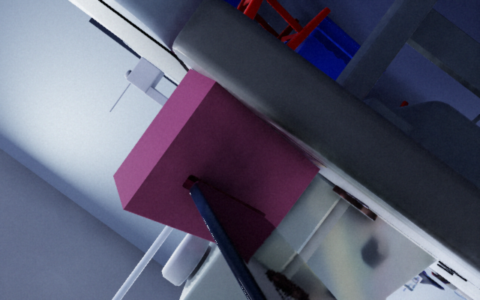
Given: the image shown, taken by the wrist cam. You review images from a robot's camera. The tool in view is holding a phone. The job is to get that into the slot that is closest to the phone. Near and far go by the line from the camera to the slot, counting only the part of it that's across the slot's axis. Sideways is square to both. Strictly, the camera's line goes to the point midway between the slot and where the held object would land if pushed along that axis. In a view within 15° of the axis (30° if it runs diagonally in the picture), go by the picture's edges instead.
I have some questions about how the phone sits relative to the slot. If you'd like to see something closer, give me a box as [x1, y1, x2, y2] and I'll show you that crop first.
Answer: [130, 70, 360, 300]
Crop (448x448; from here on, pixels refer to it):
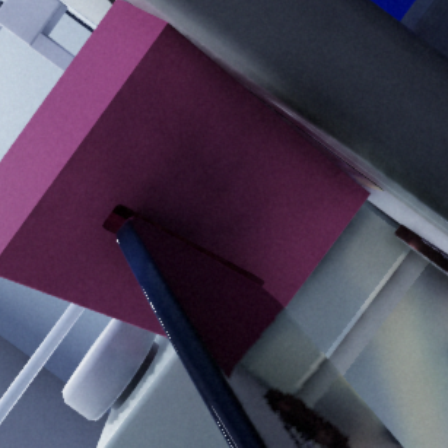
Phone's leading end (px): (197, 260)
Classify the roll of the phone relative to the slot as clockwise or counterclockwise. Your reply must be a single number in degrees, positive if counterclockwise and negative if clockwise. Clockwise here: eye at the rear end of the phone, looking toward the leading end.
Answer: 0
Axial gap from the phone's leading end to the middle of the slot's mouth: 3.0 mm
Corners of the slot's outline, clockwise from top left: (118, 202), (266, 281), (251, 300), (100, 227)
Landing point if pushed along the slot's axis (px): (193, 256)
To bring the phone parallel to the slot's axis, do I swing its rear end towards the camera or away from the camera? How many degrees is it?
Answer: Away, 4°
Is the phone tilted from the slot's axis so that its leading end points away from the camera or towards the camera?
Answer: Away
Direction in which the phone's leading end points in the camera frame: [-0.41, -0.37, 0.84]
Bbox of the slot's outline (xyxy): [100, 202, 266, 300]
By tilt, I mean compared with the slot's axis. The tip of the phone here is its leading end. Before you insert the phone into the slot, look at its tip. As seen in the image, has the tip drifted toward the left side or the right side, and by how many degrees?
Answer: The right side, 2 degrees
